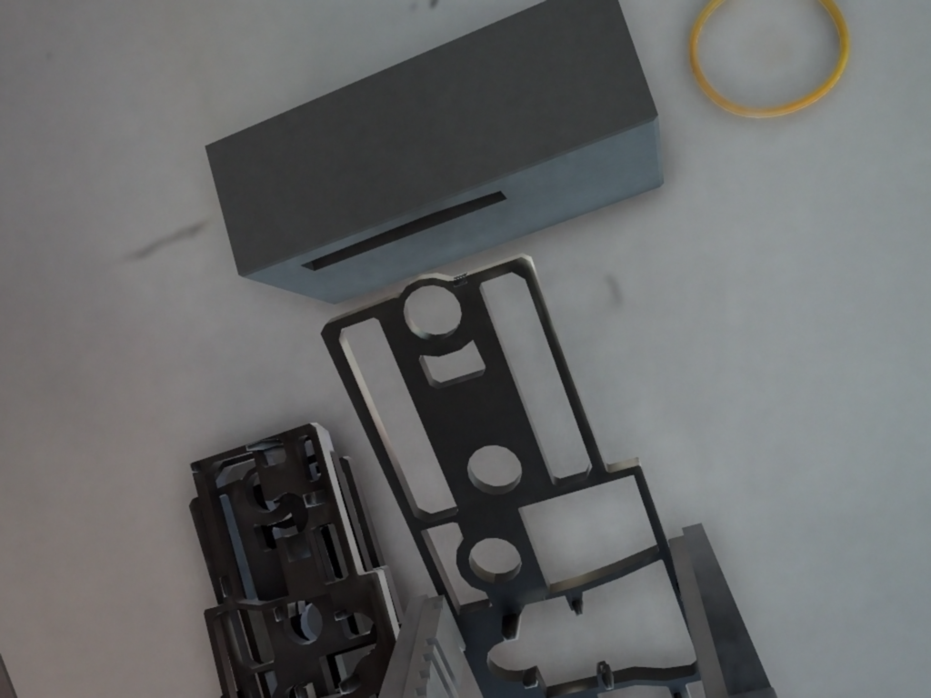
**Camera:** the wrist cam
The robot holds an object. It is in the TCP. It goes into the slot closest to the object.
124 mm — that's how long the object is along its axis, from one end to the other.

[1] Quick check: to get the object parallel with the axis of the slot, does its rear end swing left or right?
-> left
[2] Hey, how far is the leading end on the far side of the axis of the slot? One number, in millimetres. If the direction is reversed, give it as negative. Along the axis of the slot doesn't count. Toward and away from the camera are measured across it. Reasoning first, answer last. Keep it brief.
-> Leading end at (416, 278), slot at (401, 231)
Gap along the axis ≈ 14.5 mm
Pushed straight in, it lands at (393, 200)
Its miss has a component of 32.7 px closer to the camera
Scale that way ≈ 1.74 px/mm
Offset = 32.7 / 1.74 = 18.8 mm
Answer: -18.8
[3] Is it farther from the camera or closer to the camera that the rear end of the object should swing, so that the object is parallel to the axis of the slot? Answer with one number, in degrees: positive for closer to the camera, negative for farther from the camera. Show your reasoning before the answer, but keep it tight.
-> If it were straight, the object would be seen about 76° from end-on
It's seen about 99° from end-on
Its rear end leans 99 - 76 = 23° farther from the camera, so its leading end points closer to the camera
Answer: 23
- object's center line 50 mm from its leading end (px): (516, 527)
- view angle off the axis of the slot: 73°
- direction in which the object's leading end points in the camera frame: [-0.36, -0.90, -0.26]
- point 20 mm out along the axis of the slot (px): (430, 328)
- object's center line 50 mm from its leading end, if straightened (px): (501, 569)
